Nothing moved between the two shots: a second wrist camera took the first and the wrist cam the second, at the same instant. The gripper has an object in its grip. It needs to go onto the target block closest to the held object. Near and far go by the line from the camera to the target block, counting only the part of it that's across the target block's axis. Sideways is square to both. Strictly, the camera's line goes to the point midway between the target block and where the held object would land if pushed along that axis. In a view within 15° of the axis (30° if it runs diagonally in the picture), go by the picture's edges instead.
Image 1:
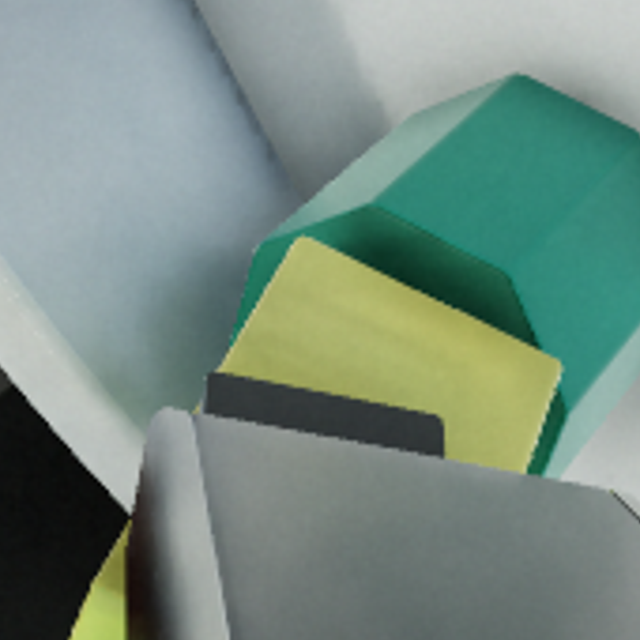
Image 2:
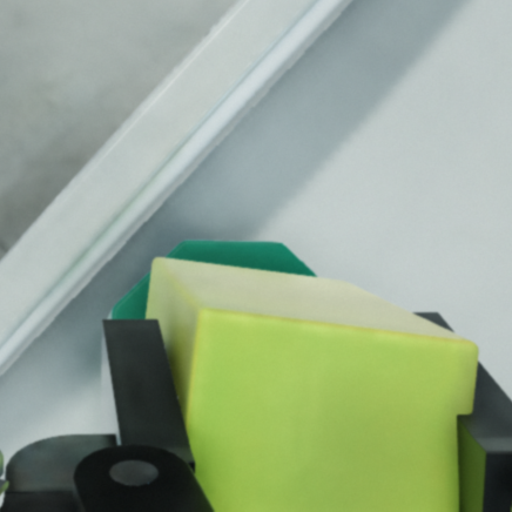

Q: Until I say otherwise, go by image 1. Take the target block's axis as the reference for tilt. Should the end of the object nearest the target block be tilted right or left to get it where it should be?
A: right

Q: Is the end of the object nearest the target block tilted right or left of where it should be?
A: left
